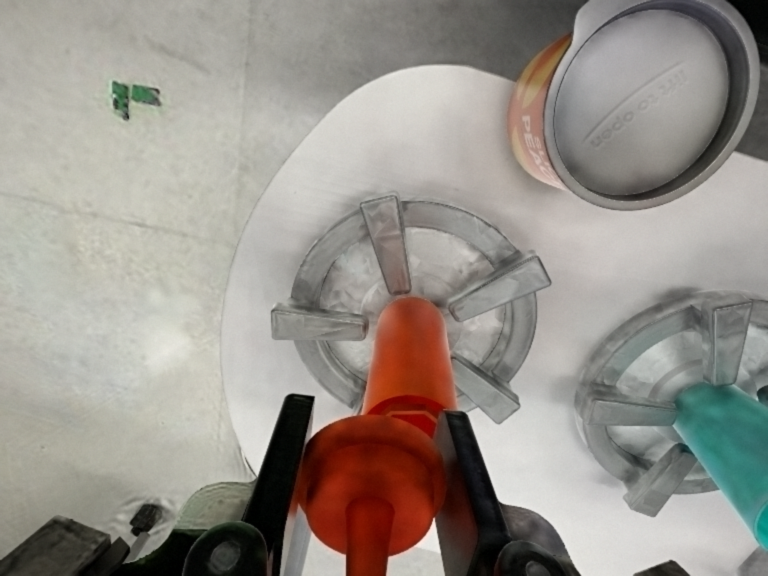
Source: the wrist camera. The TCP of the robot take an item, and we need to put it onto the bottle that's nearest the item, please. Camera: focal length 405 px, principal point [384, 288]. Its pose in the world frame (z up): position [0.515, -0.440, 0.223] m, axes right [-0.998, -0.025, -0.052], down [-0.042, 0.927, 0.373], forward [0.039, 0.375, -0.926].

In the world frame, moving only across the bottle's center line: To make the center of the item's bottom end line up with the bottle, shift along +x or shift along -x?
-x

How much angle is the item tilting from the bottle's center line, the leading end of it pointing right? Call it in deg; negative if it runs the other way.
-4

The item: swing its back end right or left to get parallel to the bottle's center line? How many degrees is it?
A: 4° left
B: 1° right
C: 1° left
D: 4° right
A

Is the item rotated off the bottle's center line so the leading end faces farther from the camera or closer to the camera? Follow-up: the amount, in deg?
1° farther

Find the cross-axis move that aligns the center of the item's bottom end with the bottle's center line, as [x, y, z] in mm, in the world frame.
[-10.6, 21.2, 0.0]

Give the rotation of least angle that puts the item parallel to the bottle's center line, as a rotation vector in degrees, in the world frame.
[-1, 4, 0]

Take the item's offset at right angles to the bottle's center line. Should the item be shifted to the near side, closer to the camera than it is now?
No

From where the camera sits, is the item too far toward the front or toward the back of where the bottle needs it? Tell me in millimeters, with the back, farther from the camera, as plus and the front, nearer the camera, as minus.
-21.3 mm
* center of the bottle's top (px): [409, 444]
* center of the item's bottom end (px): [371, 472]
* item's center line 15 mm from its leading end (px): [370, 528]
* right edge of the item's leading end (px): [443, 472]
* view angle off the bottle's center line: 43°
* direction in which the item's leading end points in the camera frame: [-0.02, -0.35, 0.93]
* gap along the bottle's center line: 32.7 mm
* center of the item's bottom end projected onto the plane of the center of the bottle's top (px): [379, 390]
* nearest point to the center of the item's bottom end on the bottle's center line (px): [410, 536]
